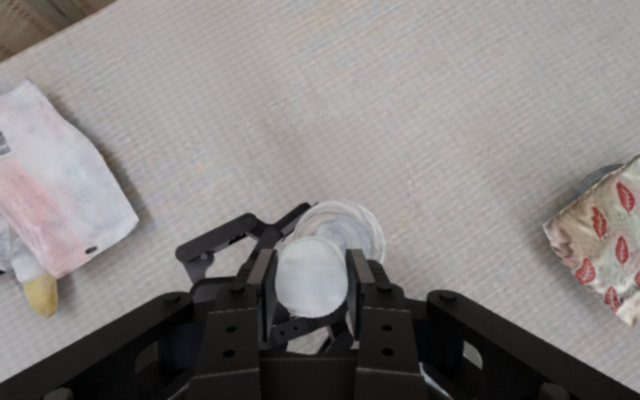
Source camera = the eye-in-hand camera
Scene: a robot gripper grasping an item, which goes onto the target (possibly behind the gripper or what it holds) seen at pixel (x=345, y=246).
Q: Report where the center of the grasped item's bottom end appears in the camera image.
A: (311, 268)

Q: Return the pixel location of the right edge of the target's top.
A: (370, 246)

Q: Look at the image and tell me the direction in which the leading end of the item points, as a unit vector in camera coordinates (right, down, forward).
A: [0.00, -0.29, 0.96]

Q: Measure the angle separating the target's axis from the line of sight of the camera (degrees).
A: 5

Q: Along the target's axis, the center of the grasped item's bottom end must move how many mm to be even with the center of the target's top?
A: Can't tell exactly when looking along the axis: roughly 8 to 26 mm. A side view would settle it.

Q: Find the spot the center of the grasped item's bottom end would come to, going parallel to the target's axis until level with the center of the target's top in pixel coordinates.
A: (311, 266)

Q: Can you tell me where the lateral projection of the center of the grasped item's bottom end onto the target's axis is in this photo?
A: (347, 246)

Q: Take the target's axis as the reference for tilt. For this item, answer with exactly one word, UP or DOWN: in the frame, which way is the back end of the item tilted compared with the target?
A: DOWN

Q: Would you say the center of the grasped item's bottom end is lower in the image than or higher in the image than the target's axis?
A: lower

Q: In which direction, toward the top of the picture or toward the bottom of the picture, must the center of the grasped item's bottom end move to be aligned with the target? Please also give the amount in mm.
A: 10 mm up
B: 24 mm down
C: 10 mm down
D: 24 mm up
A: A
